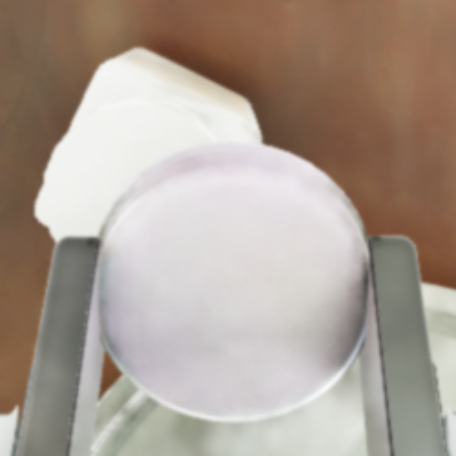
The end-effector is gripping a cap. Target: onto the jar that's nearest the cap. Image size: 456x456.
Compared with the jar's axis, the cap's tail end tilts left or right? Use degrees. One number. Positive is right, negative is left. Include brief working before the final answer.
Leading end at (232, 271)
10 mm back along its center line: (233, 299)
If it were straight, that would be at (233, 290)
The difference has a component of 0.2 px left
At about 6.66 px/mm, that's 0.2 / 6.66 = 0.0 mm
Its tail end leans asin(0.0 / 10) = 0° that way
So: 0
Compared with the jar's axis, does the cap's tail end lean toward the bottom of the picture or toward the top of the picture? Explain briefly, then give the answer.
Leading end at (232, 271)
10 mm back along its center line: (233, 299)
If it were straight, that would be at (233, 290)
The difference has a component of 9.5 px toward the bottom of the picture
At about 6.45 px/mm, that's 9.5 / 6.45 = 1.5 mm
Its tail end leans asin(1.5 / 10) = 9° that way, so its leading end points toward the top of the picture
So: Down
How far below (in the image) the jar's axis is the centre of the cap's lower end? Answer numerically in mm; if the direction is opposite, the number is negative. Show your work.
Leading end at (232, 271), jar at (136, 197)
Gap along the axis ≈ 41.1 mm
Pushed straight on, it lands at (230, 215)
Its miss has a component of 18.9 px toward the bottom of the picture
Scale that way ≈ 4.78 px/mm
Offset = 18.9 / 4.78 = 4.0 mm
So: 4.0
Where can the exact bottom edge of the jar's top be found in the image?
(138, 289)
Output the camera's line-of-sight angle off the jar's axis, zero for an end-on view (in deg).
13
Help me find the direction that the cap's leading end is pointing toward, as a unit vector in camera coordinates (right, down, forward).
[-0.02, -0.27, 0.96]
